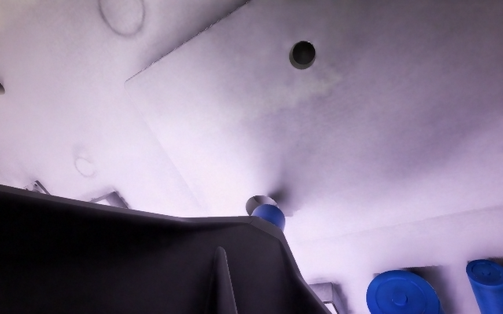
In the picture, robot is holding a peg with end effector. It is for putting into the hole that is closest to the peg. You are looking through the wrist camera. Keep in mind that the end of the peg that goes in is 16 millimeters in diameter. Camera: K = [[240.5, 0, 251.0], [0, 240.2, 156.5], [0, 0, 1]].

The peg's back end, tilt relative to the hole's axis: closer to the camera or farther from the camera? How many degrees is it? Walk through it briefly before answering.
Leading end at (268, 219)
10 mm back along its center line: (264, 230)
If it were straight, that would be at (264, 235)
The difference has a component of 4.6 px closer to the camera
At about 1.7 px/mm, that's 4.6 / 1.7 = 2.7 mm
Its back end leans asin(2.7 / 10) = 16° that way, so its leading end points farther from the camera
Final answer: 16° closer
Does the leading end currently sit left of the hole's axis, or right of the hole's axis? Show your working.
Leading end at (268, 219), hole at (262, 209)
Gap along the axis ≈ 7.6 mm
Pushed straight in, it lands at (270, 209)
Its miss has a component of 8.5 px right
Scale that way ≈ 2.03 px/mm
Offset = 8.5 / 2.03 = 4.2 mm
Final answer: Right
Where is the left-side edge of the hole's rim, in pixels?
(245, 204)
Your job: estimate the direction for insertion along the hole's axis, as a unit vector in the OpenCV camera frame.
[0.22, -0.45, 0.87]
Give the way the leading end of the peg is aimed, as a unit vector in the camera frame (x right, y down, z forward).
[0.24, -0.18, 0.95]
